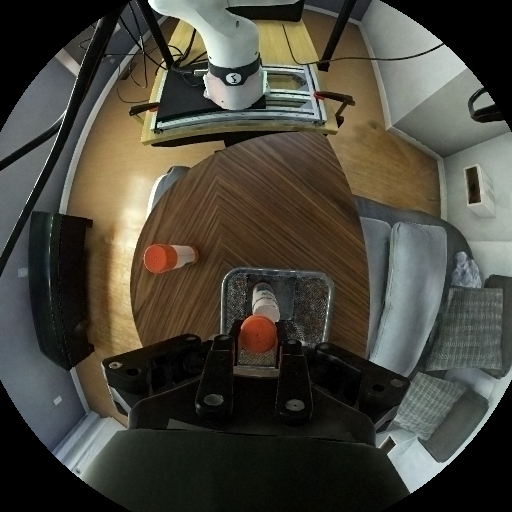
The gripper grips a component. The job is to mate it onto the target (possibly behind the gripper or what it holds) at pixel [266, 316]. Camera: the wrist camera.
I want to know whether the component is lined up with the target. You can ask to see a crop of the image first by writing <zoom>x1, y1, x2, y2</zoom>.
<zoom>210, 280, 310, 380</zoom>
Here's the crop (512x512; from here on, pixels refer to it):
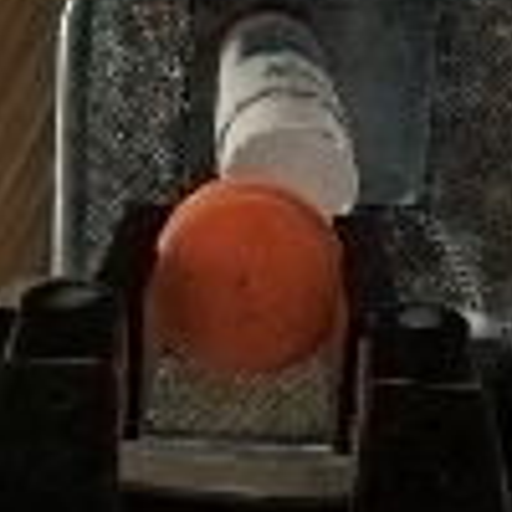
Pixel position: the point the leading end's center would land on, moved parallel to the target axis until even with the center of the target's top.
(244, 216)
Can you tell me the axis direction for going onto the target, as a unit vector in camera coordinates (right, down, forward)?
[-0.01, -0.04, 1.00]
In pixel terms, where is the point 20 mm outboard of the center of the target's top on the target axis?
(297, 229)
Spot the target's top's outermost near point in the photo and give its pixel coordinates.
(283, 122)
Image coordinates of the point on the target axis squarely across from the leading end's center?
(297, 229)
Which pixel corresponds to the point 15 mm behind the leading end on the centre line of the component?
(247, 274)
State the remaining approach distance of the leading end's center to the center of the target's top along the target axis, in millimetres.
Unclear from this far: roughly 5 to 24 mm. A closer look would help.
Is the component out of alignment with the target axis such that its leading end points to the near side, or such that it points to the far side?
Far side
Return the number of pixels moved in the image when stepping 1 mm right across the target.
5.7
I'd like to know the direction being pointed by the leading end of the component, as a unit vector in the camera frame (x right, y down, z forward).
[0.00, 0.25, 0.97]
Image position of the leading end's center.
(246, 261)
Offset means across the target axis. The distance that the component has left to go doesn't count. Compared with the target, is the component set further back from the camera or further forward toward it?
Further back
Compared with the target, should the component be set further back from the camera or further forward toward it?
Further forward
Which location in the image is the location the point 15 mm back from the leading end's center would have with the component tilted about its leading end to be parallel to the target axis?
(248, 302)
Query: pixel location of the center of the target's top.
(290, 186)
